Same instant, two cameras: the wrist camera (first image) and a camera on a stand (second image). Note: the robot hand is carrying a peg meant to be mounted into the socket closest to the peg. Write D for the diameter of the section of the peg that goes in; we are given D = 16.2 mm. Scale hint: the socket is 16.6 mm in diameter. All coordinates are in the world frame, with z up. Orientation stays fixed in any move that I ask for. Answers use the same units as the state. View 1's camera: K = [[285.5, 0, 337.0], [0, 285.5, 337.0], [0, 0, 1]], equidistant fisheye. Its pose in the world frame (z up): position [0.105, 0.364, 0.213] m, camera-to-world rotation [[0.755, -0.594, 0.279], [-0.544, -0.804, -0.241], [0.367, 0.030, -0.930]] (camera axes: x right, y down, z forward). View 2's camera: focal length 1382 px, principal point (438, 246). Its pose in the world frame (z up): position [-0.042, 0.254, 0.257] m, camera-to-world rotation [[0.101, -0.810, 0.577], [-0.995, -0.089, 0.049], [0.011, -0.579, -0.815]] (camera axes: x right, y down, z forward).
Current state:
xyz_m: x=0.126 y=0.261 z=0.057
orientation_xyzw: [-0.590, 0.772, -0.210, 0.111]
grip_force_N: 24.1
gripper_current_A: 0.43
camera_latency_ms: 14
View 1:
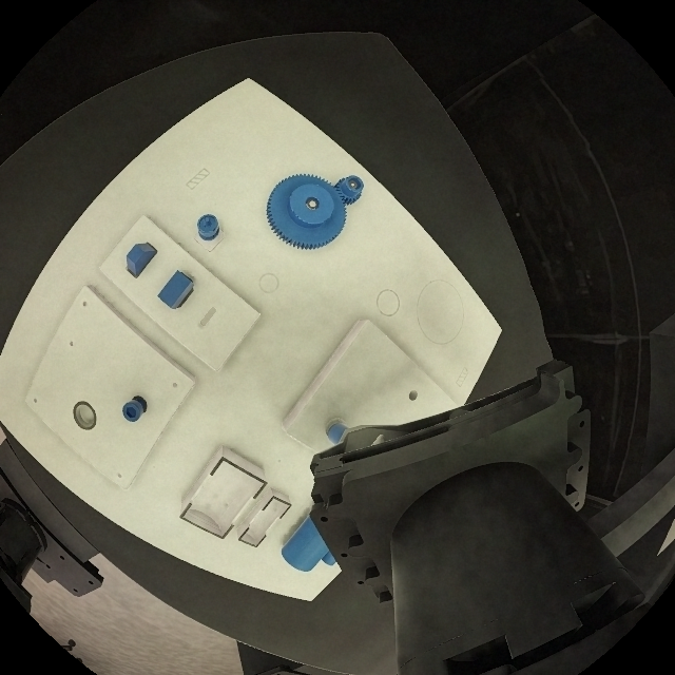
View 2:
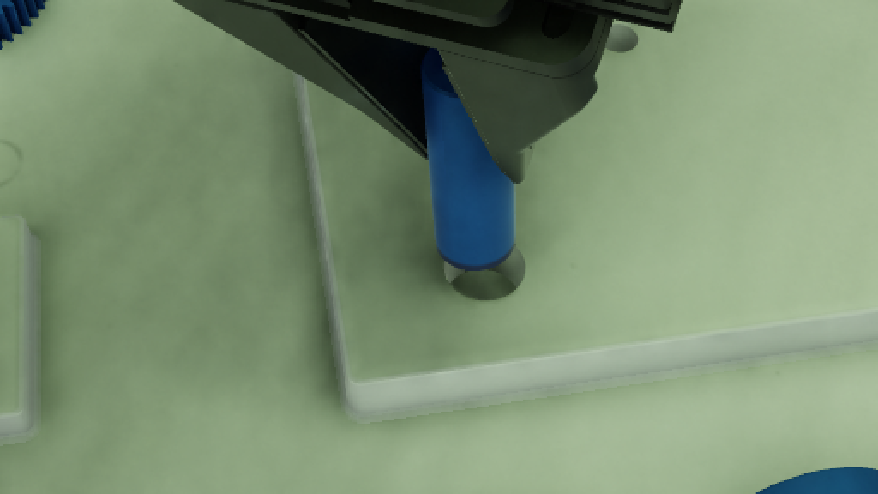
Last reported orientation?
[-0.590, 0.772, -0.210, 0.111]

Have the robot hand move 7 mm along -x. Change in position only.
x=-0.007 y=0.000 z=0.000
